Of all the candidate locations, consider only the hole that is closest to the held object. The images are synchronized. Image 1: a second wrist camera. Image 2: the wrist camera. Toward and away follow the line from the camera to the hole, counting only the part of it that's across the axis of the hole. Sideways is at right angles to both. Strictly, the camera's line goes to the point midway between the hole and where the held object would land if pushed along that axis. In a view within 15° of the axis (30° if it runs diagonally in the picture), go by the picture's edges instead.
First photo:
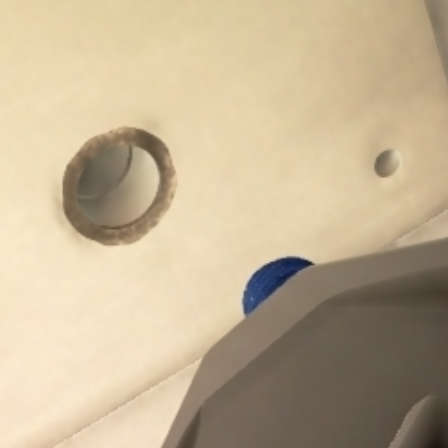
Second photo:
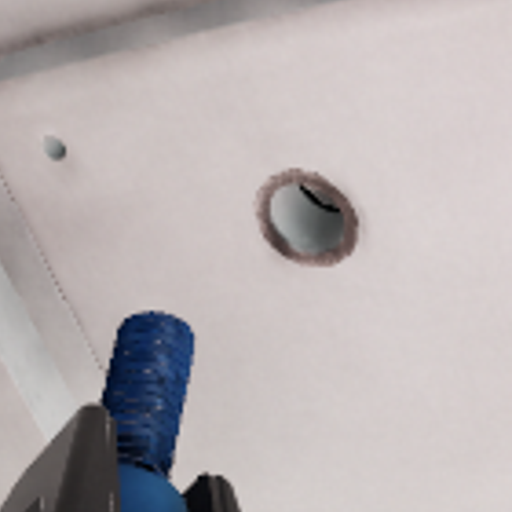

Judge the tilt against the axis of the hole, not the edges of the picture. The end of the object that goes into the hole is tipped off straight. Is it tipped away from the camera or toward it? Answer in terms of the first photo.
away

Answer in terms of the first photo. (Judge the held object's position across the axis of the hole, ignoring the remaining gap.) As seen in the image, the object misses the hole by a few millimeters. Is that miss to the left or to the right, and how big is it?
To the right, 3.8 mm

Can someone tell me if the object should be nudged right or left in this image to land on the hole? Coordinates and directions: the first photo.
It should be nudged left.

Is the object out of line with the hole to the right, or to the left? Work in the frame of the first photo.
right

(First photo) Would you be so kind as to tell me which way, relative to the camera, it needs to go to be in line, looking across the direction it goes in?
Toward the camera

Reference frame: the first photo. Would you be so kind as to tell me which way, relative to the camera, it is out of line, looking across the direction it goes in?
Away from the camera

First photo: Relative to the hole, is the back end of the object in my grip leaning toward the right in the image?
No
